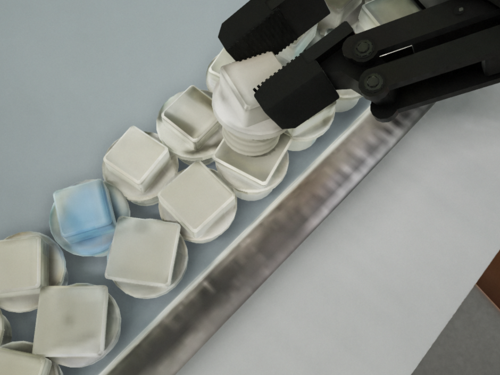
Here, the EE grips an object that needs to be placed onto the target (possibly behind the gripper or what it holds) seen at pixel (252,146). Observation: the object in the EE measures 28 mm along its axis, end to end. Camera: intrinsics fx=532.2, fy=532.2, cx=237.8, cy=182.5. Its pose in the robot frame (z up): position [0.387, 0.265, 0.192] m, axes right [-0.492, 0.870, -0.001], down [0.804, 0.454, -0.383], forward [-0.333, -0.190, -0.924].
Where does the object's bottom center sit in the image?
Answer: (250, 132)
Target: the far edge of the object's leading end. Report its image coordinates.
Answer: (251, 109)
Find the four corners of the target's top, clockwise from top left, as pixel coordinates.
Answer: (241, 109), (294, 136), (265, 185), (210, 157)
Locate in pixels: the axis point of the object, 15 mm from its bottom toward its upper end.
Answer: (254, 105)
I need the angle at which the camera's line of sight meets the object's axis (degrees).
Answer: 35
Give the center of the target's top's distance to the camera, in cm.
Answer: 18.0 cm
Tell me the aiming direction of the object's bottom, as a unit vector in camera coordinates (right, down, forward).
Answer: [-0.07, 0.49, 0.87]
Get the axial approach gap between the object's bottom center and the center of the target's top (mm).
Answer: 1.9
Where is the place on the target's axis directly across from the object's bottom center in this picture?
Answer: (253, 144)
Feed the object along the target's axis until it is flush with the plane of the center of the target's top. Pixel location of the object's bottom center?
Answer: (250, 135)
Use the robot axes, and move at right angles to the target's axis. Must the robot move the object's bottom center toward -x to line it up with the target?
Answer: no
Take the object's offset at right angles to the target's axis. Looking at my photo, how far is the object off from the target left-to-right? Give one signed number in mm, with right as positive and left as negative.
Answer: -0.9 mm
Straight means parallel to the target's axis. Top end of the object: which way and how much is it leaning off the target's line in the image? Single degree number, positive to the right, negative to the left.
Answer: 4°
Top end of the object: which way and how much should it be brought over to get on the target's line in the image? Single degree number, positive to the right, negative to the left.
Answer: -4°
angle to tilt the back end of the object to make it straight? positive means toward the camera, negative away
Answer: +7°
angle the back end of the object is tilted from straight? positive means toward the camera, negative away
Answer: -7°
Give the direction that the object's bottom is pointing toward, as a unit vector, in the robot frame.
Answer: [0.14, 0.00, -0.99]
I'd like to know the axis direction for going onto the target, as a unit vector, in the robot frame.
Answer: [0.00, 0.00, -1.00]
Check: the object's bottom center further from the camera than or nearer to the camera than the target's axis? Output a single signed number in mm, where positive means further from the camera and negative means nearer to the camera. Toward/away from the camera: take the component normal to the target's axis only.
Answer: +4.1
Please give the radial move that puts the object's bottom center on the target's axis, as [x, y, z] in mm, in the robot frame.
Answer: [3.3, 2.7, 0.0]
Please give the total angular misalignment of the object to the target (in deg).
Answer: 8
